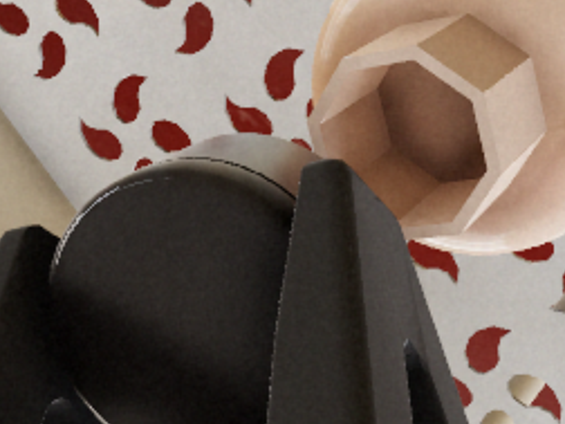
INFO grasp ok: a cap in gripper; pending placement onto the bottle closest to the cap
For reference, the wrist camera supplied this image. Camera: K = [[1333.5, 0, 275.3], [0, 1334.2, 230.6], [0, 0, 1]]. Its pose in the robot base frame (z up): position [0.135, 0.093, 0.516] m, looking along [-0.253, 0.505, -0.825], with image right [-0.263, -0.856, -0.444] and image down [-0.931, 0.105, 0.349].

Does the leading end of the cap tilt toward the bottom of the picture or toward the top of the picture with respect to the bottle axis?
Down
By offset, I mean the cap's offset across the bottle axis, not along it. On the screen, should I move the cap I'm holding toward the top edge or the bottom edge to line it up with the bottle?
top
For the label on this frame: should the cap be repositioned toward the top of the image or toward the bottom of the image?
Top
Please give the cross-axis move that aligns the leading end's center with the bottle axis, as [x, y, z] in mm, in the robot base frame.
[4.9, -9.3, 0.0]
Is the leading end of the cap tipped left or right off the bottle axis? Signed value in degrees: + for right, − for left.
-8
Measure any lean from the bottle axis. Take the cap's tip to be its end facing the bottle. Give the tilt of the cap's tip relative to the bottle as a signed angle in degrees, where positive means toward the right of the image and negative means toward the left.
-8°
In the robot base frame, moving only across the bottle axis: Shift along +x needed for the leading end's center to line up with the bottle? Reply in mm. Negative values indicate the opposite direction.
4.9
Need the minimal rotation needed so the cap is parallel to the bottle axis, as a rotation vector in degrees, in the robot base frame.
[-9, -5, 0]
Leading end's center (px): (253, 267)
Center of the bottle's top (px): (400, 147)
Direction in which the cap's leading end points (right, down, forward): [0.32, -0.24, 0.92]
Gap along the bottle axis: 18.9 mm
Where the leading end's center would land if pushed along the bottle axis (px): (333, 202)
